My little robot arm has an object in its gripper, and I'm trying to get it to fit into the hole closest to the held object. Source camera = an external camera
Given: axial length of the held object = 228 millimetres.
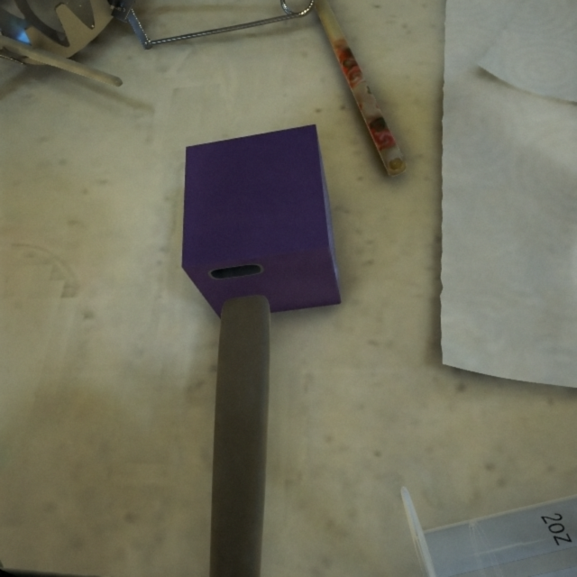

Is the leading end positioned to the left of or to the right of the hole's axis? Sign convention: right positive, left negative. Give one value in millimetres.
+3
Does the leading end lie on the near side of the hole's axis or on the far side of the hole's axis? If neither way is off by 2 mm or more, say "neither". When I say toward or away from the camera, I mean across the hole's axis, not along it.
neither
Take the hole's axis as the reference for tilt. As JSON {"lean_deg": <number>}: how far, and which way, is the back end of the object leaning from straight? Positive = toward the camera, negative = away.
{"lean_deg": 11}
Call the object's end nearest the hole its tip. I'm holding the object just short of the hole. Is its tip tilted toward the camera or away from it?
Away from the camera.
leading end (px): (246, 298)
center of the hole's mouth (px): (235, 271)
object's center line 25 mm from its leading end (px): (243, 370)
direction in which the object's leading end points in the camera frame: [-0.02, -0.78, 0.62]
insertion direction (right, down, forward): [-0.06, -0.89, 0.45]
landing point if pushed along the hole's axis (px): (245, 269)
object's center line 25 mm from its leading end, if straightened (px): (248, 377)
